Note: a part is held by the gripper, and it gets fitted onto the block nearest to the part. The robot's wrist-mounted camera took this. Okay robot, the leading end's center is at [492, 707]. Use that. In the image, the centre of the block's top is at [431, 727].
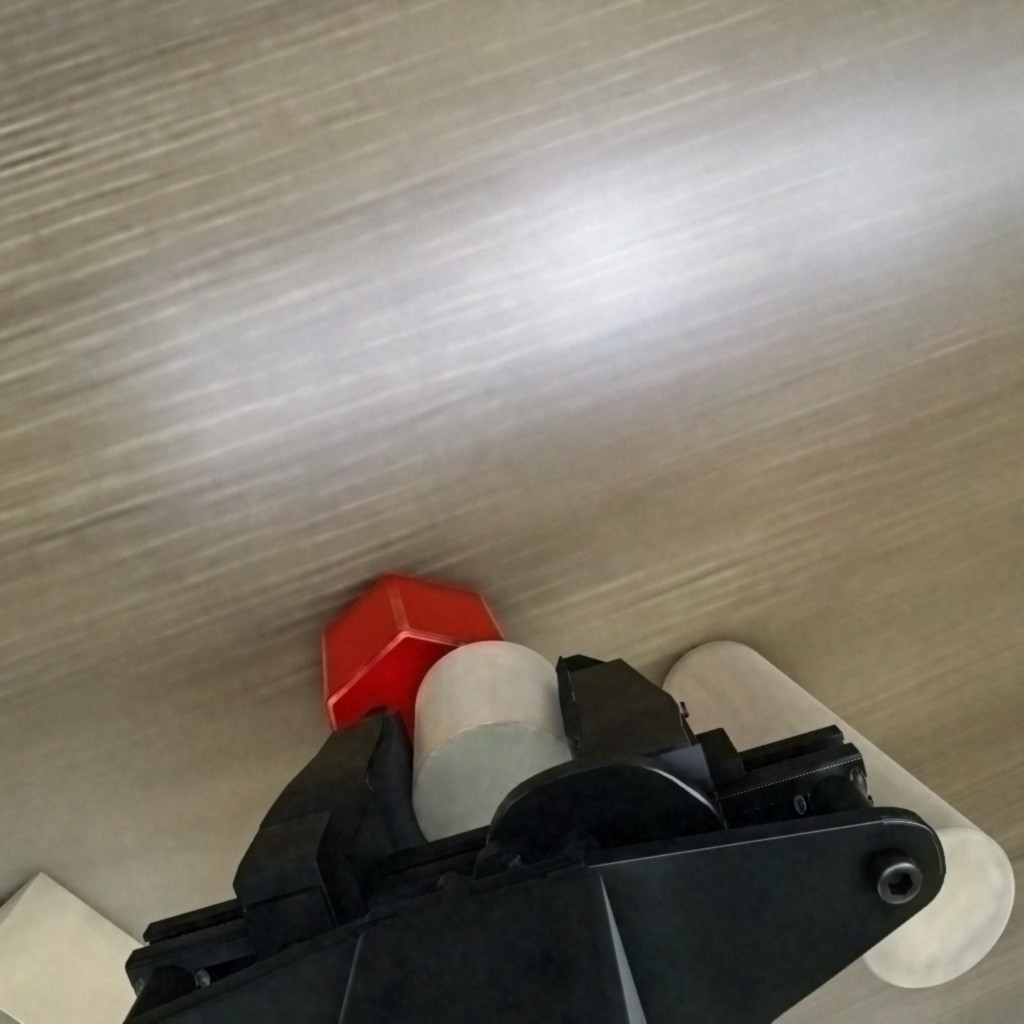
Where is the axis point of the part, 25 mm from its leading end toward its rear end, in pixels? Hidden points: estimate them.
[499, 785]
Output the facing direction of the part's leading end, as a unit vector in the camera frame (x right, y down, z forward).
[-0.07, -0.33, 0.94]
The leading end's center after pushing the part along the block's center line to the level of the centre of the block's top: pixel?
[487, 696]
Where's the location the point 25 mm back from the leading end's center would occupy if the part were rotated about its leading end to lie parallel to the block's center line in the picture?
[517, 769]
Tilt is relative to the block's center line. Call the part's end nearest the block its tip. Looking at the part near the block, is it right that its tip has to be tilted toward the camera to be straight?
No
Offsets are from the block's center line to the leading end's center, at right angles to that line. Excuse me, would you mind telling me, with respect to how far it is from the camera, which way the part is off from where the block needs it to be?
Too near the camera
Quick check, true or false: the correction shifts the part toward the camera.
False
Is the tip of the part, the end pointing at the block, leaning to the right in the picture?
Yes
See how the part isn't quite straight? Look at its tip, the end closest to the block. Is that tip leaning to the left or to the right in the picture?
Right
